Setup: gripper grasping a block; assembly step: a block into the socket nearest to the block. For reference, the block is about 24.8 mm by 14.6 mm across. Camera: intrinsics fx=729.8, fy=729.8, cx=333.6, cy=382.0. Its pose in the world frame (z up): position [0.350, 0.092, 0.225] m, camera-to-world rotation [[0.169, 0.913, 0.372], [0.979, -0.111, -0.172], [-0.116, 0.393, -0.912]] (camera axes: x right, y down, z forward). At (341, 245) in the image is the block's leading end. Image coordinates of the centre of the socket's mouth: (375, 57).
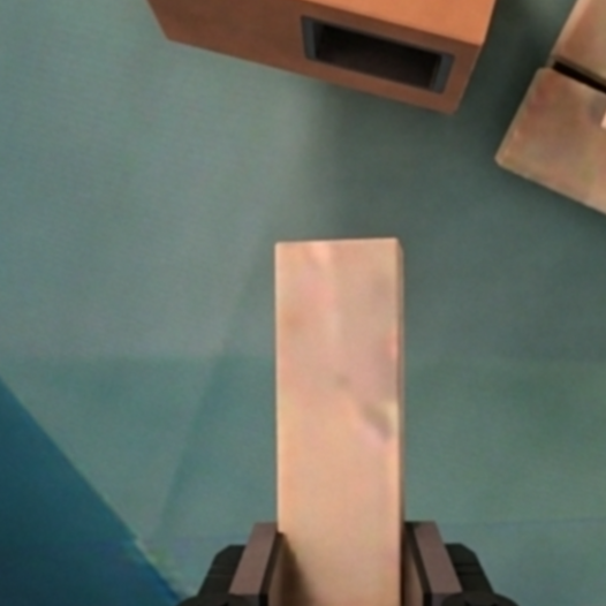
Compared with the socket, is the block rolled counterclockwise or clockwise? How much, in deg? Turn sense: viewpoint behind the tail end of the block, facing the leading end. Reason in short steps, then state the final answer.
Across its leading end, its midline runs from (282, 247) to (401, 243)
Matched to the socket, that would run from (281, 246) to (401, 245)
So it's rolled about 8° counterclockwise
Answer: counterclockwise, 8 deg

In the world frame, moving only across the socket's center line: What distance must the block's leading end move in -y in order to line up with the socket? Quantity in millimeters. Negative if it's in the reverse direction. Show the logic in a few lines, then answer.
Move right ≈ -3.2 mm, along [0.42, 0.91, -0.06]
Move away from the camera ≈ -3.3 mm, along [0.36, -0.22, -0.91]
y: -3.2 × 0.91 + -3.3 × -0.22 = -2.2 mm
Answer: 2.2

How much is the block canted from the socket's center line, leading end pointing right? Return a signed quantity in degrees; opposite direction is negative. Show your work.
Leading end at (341, 245)
50 mm back along its center line: (343, 486)
If it were straight, that would be at (278, 479)
The difference has a component of 65.0 px right
At about 4.82 px/mm, that's 65.0 / 4.82 = 13.5 mm
Its tail end leans asin(13.5 / 50) = 16° that way, so its leading end points left
Answer: -16

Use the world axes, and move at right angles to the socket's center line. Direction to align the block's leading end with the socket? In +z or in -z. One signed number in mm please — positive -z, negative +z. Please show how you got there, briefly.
Move right ≈ -3.2 mm, along [0.42, 0.91, -0.06]
Move away from the camera ≈ -3.3 mm, along [0.36, -0.22, -0.91]
z: -3.2 × -0.06 + -3.3 × -0.91 = 3.2 mm
Answer: -3.2

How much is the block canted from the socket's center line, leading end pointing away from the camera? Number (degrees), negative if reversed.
-1

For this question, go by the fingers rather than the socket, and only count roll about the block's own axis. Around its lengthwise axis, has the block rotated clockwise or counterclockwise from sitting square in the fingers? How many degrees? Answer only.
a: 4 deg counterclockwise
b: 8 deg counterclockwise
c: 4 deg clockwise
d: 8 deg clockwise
b

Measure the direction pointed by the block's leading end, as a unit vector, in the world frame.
[-0.92, 0.11, -0.38]

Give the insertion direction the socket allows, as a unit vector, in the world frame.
[-0.83, 0.36, -0.42]

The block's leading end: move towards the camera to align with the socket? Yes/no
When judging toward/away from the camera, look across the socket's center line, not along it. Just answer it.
yes

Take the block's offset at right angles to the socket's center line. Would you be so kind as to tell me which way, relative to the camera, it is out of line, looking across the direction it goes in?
Away from the camera
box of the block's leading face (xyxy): [274, 237, 403, 253]
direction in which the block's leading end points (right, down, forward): [-0.01, -1.00, -0.02]
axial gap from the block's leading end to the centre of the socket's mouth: 38.2 mm
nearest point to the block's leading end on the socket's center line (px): (326, 238)
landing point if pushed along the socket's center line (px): (389, 68)
